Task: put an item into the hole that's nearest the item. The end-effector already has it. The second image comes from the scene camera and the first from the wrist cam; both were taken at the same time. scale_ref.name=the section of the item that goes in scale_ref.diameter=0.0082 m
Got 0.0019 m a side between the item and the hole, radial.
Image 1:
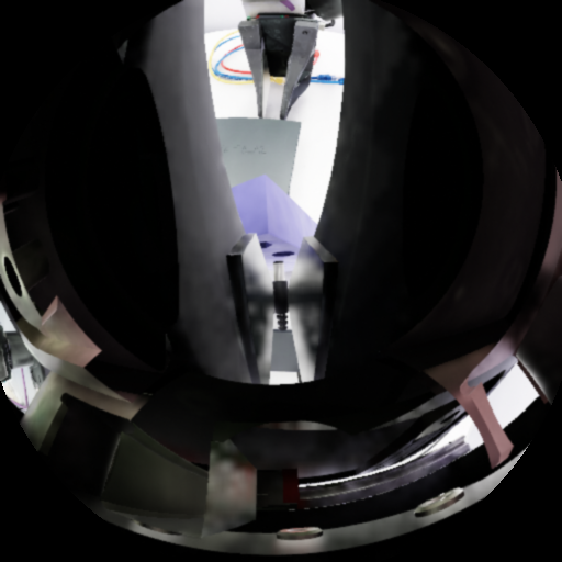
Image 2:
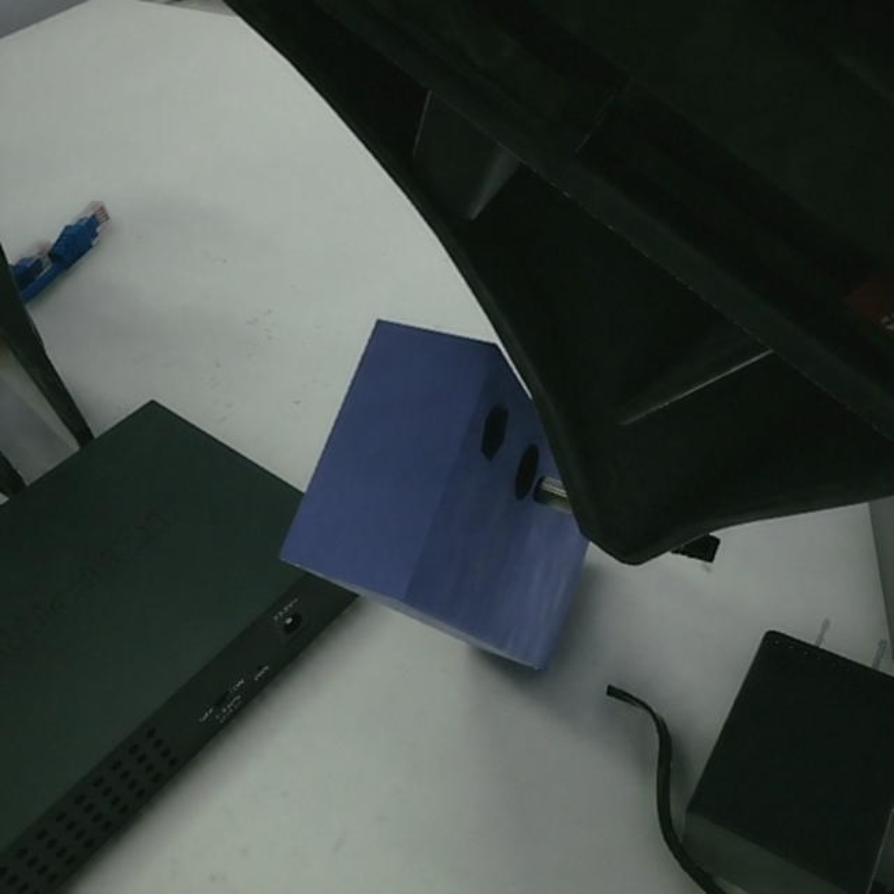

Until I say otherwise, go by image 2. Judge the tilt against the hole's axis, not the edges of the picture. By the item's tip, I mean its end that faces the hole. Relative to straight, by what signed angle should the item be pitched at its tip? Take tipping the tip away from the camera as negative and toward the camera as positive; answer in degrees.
-4°

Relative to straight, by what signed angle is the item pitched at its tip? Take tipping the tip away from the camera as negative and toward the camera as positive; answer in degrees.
+4°

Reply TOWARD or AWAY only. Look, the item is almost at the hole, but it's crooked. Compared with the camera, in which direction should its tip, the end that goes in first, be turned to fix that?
AWAY

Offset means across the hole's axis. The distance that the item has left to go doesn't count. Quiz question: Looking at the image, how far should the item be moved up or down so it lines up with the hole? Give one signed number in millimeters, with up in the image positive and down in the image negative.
+2.6 mm

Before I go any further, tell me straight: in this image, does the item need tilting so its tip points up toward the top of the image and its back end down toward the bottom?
No

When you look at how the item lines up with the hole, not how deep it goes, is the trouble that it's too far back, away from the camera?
No
